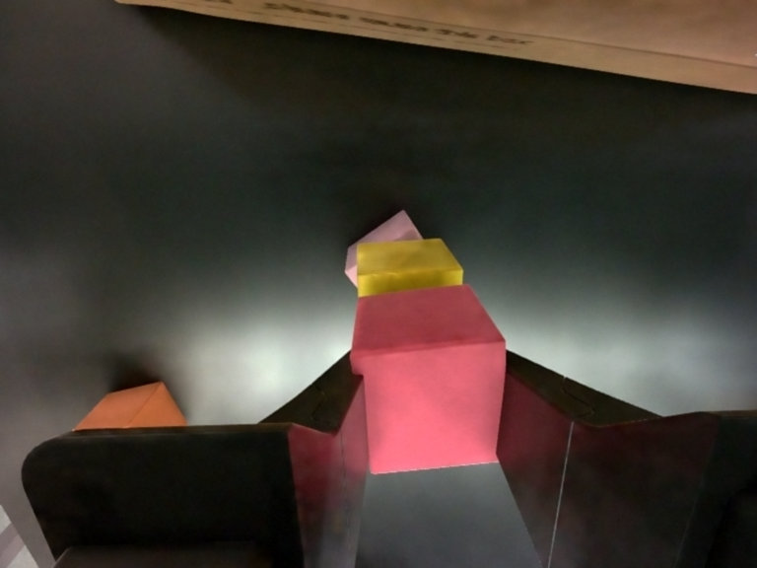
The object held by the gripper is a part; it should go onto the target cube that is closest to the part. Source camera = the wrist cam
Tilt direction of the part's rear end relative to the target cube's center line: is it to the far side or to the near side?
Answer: near side
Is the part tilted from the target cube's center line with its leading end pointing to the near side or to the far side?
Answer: far side
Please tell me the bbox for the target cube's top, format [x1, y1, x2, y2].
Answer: [356, 268, 464, 363]
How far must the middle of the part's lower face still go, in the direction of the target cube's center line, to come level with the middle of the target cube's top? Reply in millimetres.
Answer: 6.3 mm
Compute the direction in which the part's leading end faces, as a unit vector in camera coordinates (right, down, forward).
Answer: [0.00, -0.36, 0.93]
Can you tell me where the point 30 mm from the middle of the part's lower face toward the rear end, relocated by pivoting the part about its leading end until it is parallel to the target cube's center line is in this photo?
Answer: (434, 403)
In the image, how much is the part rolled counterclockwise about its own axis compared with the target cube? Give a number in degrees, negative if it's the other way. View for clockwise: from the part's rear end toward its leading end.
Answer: 3.9
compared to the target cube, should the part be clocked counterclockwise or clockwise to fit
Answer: clockwise
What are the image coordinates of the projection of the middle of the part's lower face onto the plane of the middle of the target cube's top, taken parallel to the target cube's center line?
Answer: (414, 329)
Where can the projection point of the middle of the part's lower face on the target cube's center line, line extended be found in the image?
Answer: (413, 328)
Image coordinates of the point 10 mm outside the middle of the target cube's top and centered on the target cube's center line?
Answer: (415, 334)
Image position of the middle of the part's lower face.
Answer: (417, 339)
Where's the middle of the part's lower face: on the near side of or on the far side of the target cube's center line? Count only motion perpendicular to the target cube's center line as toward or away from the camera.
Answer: far side
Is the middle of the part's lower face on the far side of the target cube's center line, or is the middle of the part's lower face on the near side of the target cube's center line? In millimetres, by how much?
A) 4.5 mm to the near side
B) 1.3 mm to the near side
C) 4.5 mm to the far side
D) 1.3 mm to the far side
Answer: C
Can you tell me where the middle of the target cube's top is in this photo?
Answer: (410, 318)
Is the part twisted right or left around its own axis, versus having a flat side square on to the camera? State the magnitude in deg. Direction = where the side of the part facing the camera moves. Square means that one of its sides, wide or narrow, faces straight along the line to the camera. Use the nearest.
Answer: right, 5.7 degrees
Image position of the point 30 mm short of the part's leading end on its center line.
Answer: (429, 399)
